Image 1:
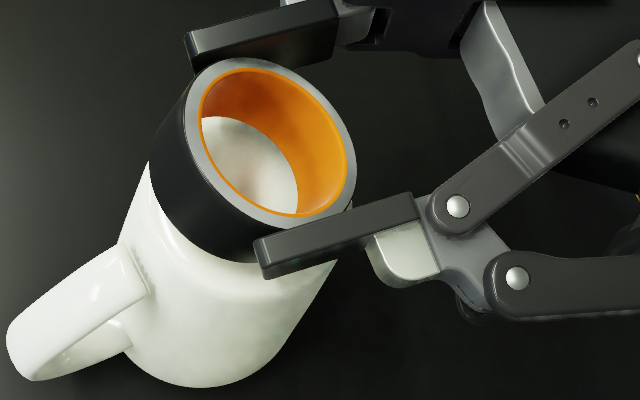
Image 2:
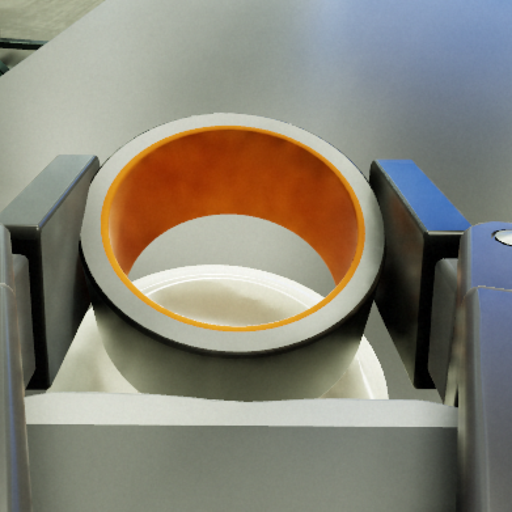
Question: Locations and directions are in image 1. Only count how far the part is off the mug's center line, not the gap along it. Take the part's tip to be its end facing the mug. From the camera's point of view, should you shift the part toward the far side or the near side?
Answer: The far side
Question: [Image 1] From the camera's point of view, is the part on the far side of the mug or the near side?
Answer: The near side
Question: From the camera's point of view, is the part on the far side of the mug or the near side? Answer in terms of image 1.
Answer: The near side
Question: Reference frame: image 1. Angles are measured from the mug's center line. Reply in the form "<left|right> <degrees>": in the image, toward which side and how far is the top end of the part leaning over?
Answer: right 12
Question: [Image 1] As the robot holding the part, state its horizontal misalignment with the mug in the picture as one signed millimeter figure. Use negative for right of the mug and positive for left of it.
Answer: +6.0 mm
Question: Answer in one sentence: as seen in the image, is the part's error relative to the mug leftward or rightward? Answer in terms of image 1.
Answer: Its error is leftward.
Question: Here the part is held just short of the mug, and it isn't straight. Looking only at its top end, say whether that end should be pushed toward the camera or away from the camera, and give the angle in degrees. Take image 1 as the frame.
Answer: Toward the camera, 10°
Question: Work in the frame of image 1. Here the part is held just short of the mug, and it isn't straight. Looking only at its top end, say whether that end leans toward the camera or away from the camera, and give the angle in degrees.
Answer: Away from the camera, 10°
